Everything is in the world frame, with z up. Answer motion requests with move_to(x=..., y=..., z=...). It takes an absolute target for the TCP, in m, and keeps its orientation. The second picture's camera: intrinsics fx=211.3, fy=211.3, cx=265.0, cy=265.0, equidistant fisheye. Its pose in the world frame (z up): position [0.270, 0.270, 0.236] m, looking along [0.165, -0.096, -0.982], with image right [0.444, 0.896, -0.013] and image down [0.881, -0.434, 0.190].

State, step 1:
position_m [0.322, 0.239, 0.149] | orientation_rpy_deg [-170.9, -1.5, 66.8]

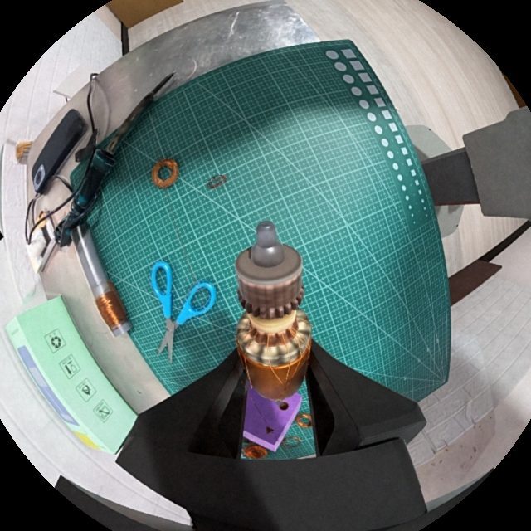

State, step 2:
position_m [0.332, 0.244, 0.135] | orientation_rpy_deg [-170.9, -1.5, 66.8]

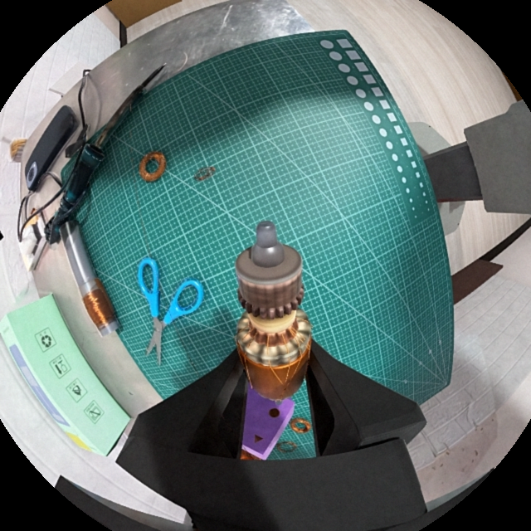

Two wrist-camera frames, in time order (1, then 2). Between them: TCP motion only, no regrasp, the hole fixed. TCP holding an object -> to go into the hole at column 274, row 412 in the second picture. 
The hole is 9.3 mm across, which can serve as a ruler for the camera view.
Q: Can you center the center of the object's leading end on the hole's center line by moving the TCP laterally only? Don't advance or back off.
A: move_to(x=0.331, y=0.240, z=0.136)
